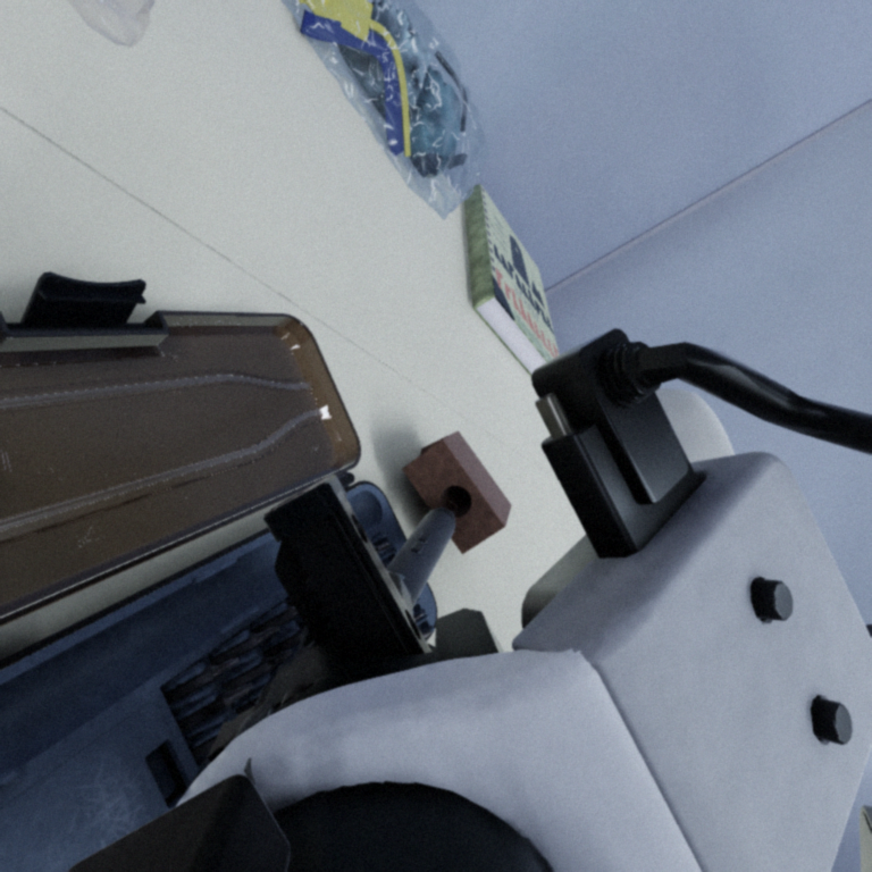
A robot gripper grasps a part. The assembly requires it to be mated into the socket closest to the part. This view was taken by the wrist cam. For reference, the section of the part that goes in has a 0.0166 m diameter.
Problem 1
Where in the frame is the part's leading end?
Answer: [449, 508]

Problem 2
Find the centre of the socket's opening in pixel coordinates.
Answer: [455, 501]

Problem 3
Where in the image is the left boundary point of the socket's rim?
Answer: [439, 500]

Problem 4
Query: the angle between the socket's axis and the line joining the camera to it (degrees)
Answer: 17.1°

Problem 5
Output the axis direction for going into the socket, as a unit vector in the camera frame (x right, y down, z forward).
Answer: [0.22, -0.11, 0.97]

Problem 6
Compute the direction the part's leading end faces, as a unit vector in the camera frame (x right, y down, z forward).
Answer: [0.25, -0.21, 0.95]

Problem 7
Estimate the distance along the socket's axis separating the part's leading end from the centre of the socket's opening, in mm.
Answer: 1.9 mm

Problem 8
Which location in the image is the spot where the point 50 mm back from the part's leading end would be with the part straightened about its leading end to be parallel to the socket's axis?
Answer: [427, 536]

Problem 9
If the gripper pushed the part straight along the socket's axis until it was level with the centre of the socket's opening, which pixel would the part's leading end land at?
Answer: [450, 507]

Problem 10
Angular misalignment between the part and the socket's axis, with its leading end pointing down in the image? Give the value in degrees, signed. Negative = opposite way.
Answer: -6.0

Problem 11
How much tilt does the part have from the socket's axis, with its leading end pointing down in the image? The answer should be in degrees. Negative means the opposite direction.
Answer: -6.0

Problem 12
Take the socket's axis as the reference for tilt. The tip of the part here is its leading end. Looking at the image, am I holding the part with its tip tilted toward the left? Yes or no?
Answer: No

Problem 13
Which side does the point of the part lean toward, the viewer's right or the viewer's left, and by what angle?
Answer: The viewer's right, 1.7°

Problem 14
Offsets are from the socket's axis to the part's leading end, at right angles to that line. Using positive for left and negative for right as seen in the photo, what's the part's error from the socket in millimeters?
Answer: +2.9 mm

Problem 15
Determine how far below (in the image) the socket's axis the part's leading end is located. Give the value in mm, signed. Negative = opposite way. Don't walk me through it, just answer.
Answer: +3.4

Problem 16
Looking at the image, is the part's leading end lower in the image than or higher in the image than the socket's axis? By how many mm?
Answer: Lower, 3.4 mm
